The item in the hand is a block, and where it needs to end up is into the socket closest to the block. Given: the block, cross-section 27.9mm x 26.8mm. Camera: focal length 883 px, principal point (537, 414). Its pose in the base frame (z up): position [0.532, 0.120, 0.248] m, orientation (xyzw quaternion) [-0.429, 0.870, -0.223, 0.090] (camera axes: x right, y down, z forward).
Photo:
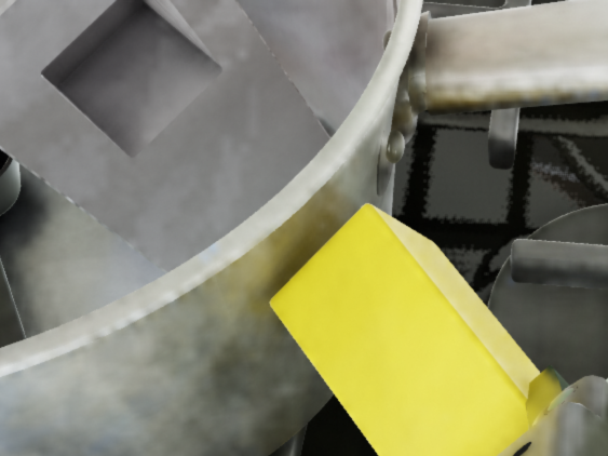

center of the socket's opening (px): (138, 72)
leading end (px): (354, 269)
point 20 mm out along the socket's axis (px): (195, 122)
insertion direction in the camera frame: [-0.71, -0.63, 0.30]
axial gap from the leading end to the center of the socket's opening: 67.0 mm
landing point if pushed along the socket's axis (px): (155, 91)
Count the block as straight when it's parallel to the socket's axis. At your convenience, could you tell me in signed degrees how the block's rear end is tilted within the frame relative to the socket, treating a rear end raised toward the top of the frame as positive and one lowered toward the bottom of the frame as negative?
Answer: -10°
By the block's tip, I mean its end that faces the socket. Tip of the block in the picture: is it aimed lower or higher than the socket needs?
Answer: higher
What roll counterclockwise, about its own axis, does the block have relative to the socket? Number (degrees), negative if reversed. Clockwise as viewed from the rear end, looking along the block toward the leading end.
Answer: +14
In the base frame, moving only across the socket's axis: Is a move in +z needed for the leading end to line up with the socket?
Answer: yes
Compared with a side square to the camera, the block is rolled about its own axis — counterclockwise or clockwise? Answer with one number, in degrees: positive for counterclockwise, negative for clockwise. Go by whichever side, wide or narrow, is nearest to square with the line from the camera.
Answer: +16
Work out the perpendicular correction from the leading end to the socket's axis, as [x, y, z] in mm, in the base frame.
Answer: [-0.2, 1.5, 6.2]
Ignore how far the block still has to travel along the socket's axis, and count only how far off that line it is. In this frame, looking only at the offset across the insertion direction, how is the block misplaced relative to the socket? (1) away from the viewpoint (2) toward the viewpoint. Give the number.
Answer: 1
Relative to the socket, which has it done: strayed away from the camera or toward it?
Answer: away
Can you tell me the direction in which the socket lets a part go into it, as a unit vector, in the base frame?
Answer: [0.99, 0.13, 0.00]
